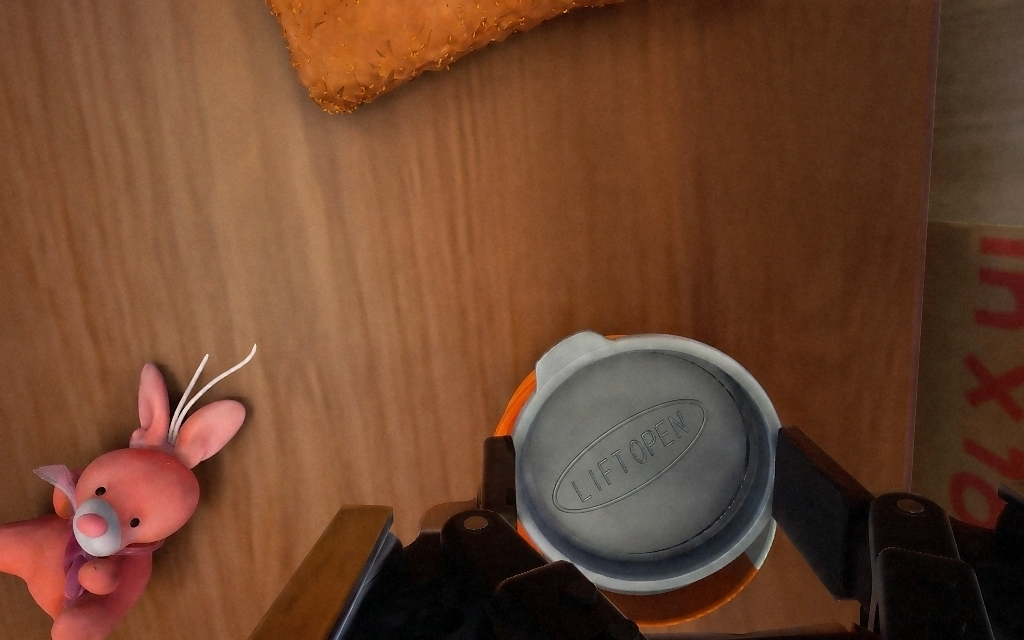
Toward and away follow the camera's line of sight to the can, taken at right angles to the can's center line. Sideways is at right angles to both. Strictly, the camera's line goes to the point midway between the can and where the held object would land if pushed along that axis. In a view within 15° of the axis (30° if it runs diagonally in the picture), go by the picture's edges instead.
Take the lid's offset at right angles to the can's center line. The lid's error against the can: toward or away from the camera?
Toward
